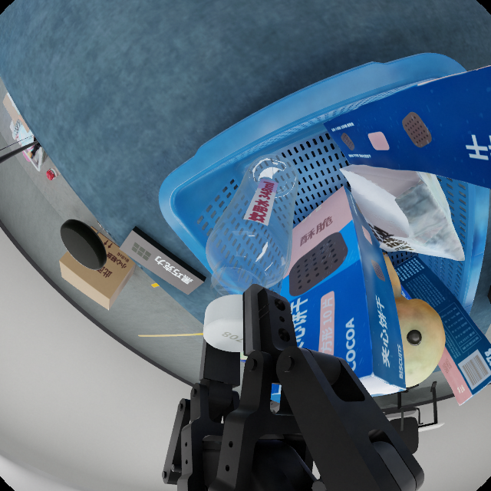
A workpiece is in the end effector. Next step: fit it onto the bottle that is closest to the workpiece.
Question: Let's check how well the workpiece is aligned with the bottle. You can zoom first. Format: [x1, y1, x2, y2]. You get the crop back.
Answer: [180, 240, 300, 360]
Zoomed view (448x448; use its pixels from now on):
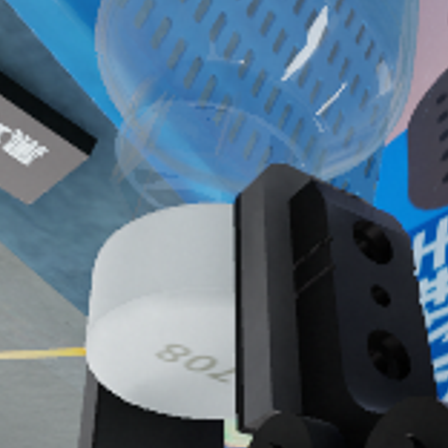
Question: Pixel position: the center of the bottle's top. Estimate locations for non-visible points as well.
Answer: [201, 211]
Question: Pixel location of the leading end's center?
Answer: [214, 273]
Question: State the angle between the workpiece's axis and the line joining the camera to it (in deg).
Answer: 55°
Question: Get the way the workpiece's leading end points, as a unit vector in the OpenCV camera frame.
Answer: [-0.02, -0.62, 0.79]
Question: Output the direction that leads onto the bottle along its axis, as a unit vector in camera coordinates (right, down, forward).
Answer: [0.23, -0.65, 0.73]
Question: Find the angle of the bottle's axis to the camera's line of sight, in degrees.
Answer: 56°
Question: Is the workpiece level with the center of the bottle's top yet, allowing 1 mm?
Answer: No
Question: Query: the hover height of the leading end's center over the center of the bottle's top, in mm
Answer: 10 mm
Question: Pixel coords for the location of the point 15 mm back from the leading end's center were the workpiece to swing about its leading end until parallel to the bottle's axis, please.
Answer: [187, 359]
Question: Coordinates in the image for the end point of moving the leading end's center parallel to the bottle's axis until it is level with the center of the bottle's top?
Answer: [230, 220]
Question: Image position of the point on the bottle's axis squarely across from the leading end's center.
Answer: [183, 264]
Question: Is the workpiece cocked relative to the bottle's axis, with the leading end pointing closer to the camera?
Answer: No
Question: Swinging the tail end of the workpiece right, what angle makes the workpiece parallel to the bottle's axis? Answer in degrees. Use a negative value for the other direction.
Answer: -13
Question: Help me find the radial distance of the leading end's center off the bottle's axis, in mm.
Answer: 5 mm
